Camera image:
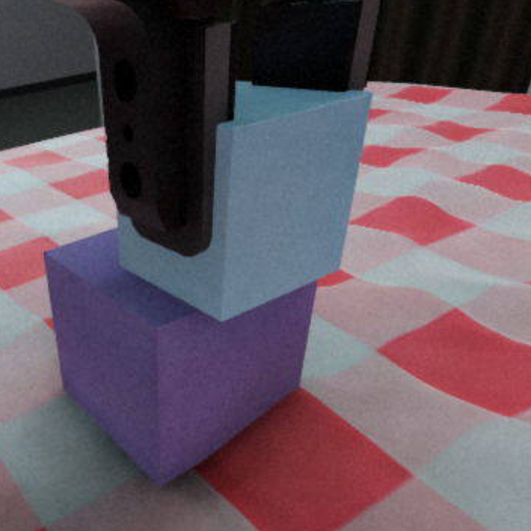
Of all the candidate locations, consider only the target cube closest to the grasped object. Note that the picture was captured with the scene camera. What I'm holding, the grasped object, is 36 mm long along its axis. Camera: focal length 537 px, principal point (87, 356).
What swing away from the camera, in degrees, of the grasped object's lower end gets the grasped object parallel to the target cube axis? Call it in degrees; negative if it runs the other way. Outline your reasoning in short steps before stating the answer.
If it were straight, the grasped object would be seen about 64° from end-on
It's seen about 65° from end-on
Its rear end leans 65 - 64 = 1° away from the camera, so its lower end points towards the camera
=> 1
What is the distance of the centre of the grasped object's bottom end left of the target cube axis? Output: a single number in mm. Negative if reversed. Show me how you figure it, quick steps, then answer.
Lower end at (224, 268), target cube at (174, 252)
Gap along the axis ≈ 1.8 mm
Pushed straight on, it lands at (224, 275)
Its miss has a component of 50.7 px right
Scale that way ≈ 4.17 px/mm
Offset = 50.7 / 4.17 = 12.2 mm
=> -12.2
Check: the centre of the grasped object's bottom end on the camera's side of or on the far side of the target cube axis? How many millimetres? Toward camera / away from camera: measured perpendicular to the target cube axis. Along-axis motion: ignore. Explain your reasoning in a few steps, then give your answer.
Lower end at (224, 268), target cube at (174, 252)
Gap along the axis ≈ 1.8 mm
Pushed straight on, it lands at (224, 275)
Its miss has a component of 23.0 px towards the camera
Scale that way ≈ 1.8 px/mm
Offset = 23.0 / 1.8 = 12.8 mm
=> Camera's side, 12.8 mm
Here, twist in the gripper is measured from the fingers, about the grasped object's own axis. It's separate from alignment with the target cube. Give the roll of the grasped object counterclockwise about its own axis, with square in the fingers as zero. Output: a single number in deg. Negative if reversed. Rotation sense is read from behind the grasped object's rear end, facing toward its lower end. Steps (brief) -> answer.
Across its lower end, its midline runs from (164, 291) to (278, 247)
Square in the fingers, that would run from (166, 292) to (276, 246)
So it's rolled about 1° clockwise
=> -1
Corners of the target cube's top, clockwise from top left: (40, 251), (185, 203), (324, 253), (156, 327)
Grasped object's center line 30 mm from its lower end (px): (232, 130)
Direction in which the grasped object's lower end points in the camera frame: [0.09, 0.83, 0.56]
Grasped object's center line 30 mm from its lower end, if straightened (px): (232, 131)
